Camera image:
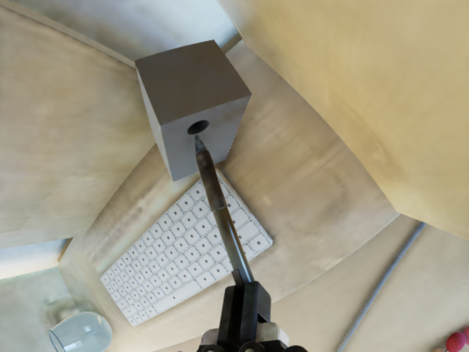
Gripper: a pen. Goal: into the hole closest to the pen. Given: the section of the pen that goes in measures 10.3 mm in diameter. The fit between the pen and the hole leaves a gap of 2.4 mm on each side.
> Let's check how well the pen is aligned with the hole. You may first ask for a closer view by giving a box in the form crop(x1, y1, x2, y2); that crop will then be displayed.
crop(140, 100, 240, 200)
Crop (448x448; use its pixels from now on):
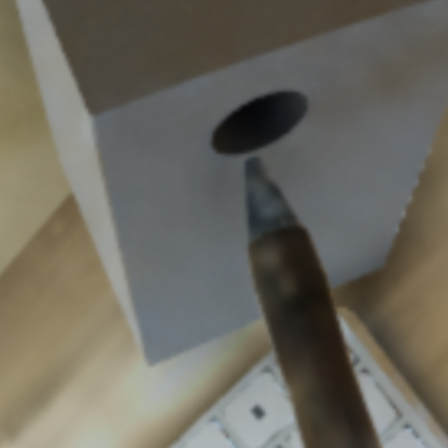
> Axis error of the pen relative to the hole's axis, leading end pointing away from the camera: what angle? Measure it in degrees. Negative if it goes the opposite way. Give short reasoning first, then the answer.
If it were straight, the pen would be seen about 65° from end-on
It's seen about 66° from end-on
Its rear end leans 66 - 65 = 1° further from the camera, so its leading end points nearer to the camera
So: -1
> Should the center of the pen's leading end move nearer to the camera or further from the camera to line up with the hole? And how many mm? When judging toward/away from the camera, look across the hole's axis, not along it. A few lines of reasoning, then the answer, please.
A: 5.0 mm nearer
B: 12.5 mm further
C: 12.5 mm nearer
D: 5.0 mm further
Leading end at (252, 159), hole at (260, 123)
Gap along the axis ≈ 2.1 mm
Pushed straight in, it lands at (246, 147)
Its miss has a component of 15.1 px further from the camera
Scale that way ≈ 3.02 px/mm
Offset = 15.1 / 3.02 = 5.0 mm
So: A
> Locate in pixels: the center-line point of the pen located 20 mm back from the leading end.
(291, 284)
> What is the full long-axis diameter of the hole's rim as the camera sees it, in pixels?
107
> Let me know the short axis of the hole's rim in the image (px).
47
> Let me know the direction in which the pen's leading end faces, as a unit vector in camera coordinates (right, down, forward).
[-0.33, -0.93, 0.19]
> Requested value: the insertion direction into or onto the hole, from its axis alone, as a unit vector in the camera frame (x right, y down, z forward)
[-0.46, -0.87, 0.20]
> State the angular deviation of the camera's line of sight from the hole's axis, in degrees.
64
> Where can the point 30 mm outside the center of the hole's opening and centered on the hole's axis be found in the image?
(353, 304)
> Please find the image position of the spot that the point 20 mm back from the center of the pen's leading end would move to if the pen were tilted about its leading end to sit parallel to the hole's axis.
(310, 275)
